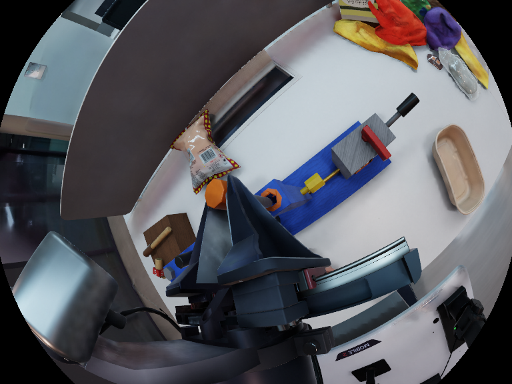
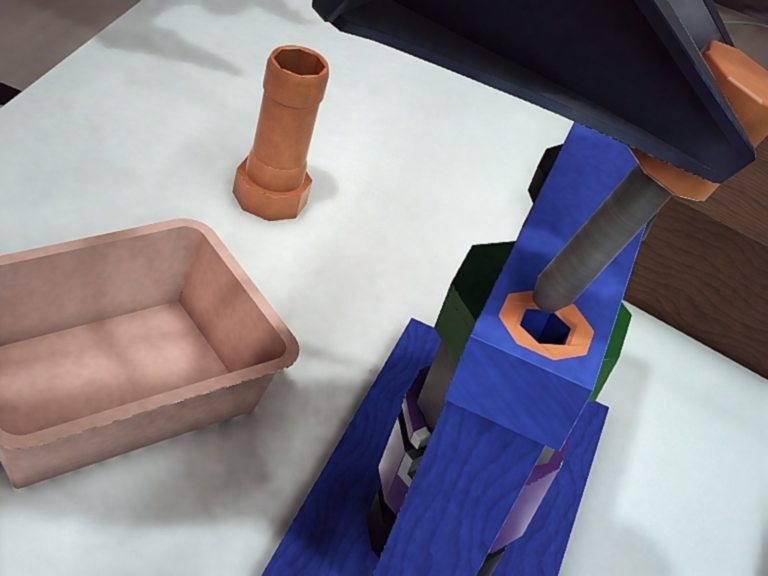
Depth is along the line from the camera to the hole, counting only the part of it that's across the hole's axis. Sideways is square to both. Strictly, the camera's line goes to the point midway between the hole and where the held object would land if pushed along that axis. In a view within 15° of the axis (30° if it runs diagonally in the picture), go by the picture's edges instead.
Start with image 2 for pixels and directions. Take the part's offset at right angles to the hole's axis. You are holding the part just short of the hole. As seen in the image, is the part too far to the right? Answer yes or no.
No
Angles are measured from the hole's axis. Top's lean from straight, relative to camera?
7° away from the camera.
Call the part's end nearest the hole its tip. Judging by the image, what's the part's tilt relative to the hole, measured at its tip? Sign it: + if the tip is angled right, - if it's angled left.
-15°
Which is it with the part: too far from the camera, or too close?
Too far from the camera, 1.6 mm.
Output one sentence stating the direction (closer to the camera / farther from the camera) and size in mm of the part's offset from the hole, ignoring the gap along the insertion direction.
The part is 1.6 mm farther from the camera.
